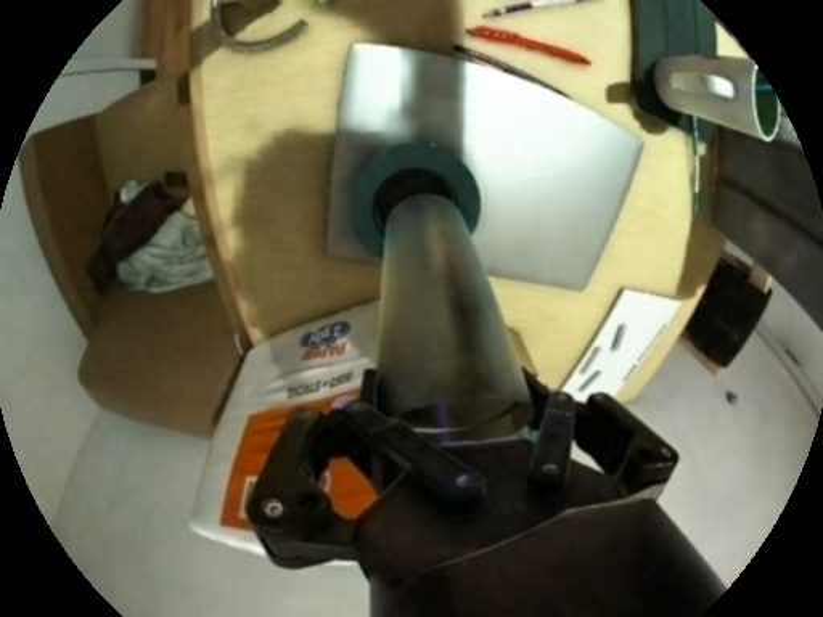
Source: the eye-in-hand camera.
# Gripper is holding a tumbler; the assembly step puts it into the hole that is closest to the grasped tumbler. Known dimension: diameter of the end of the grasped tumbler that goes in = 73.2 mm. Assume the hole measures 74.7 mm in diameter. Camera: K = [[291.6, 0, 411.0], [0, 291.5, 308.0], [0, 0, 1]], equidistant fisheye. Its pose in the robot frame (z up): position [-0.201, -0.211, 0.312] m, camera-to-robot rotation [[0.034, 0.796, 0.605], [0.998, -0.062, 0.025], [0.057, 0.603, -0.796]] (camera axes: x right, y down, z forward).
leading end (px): x=424, y=228
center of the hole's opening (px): x=415, y=209
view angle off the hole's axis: 18°
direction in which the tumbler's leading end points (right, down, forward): [-0.05, -0.72, 0.69]
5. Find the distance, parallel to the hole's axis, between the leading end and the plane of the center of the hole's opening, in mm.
Unclear from this far: probably 0 to 12 mm. A closer look would help.
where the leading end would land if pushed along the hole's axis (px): x=424, y=225
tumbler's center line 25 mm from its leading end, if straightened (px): x=427, y=238
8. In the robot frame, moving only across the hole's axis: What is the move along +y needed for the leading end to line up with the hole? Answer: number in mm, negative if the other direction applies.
-7.8
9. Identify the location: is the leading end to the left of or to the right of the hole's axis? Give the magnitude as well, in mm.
4.2 mm right
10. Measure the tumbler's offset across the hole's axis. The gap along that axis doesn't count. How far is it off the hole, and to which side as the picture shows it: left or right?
4.2 mm to the right
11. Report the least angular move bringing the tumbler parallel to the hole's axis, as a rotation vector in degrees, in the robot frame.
[-1, -9, 0]
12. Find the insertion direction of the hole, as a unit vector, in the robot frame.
[0.00, 0.00, -1.00]
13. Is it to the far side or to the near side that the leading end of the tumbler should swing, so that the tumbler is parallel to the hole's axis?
far side
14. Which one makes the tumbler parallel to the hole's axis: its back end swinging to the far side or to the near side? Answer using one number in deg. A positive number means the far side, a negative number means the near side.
-9
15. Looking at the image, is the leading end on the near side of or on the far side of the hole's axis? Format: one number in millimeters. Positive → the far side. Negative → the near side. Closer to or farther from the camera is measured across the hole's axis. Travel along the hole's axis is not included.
17.4
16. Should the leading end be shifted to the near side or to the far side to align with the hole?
near side
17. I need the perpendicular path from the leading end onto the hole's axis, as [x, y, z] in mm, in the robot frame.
[-16.2, -7.8, 0.0]
